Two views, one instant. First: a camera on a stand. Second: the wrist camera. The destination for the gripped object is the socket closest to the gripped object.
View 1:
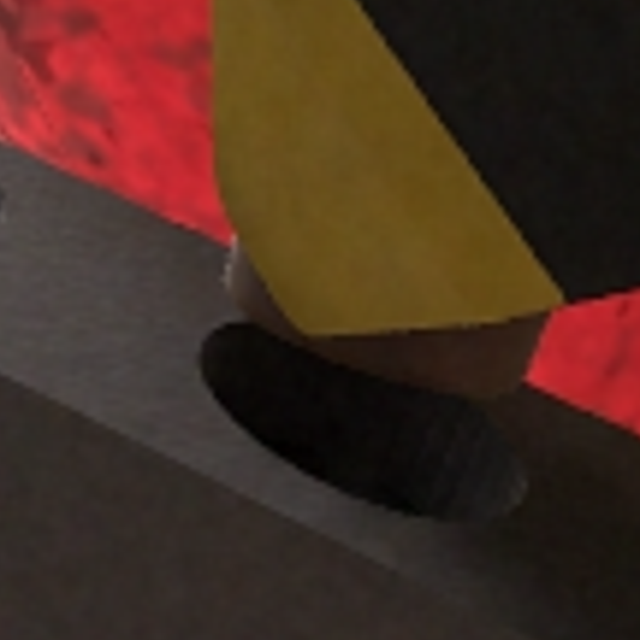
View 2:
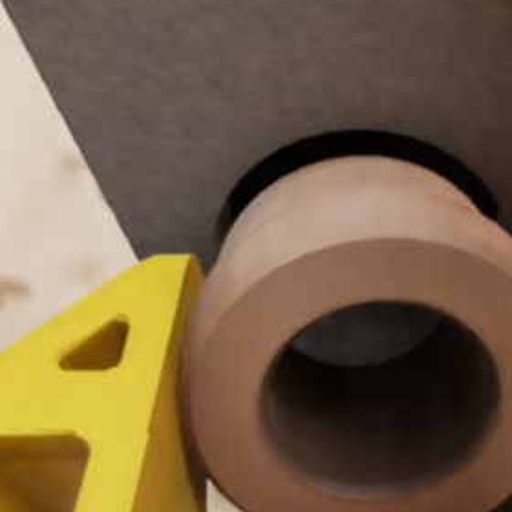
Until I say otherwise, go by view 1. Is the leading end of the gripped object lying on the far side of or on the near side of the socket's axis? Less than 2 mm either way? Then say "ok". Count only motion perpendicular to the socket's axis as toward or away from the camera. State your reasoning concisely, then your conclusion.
View 1: leading end at (370, 337), socket at (362, 409)
View 2: leading end at (357, 283), socket at (361, 261)
Let g be the gap along the axis, d the offset away from view 1's camera, and s the offset to the right in view 1
s ≈ -1.8 mm
In view 1 it looks 6.1 mm out along the axis: 0.92 g + 0.39 d = 6.1
In view 2 it looks -0.3 mm across the axis (right is positive): 0.94 d + 0.35 s = -0.3
Solving: g = 6.5 mm, d = 0.4 mm
Answer: ok

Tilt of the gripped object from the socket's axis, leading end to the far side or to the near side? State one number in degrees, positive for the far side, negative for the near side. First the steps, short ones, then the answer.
If it were straight, the gripped object would be seen about 70° from end-on
It's seen about 78° from end-on
Its back end leans 78 - 70 = 8° to the far side, so its leading end points to the near side
Answer: -8

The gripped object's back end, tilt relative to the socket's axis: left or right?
left
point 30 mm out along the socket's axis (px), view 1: (479, 117)
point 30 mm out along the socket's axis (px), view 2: (354, 459)
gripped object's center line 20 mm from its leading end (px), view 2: (377, 392)
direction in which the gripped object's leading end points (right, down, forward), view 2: [-0.10, -0.50, 0.86]
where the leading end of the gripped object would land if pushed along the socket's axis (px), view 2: (359, 248)
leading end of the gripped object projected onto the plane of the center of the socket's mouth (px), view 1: (345, 399)
